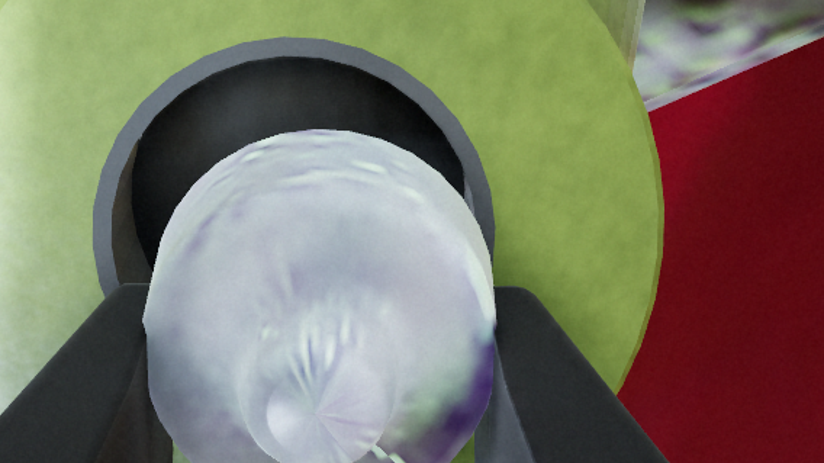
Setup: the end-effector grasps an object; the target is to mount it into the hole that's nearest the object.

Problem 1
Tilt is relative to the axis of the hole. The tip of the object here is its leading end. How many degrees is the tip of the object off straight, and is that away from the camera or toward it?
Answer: 3°, toward the camera
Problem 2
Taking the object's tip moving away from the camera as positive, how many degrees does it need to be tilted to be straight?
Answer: 3°
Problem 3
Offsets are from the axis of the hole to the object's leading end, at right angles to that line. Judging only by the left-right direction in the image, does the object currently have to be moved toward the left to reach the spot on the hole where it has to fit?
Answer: Yes
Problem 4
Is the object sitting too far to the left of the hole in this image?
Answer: No
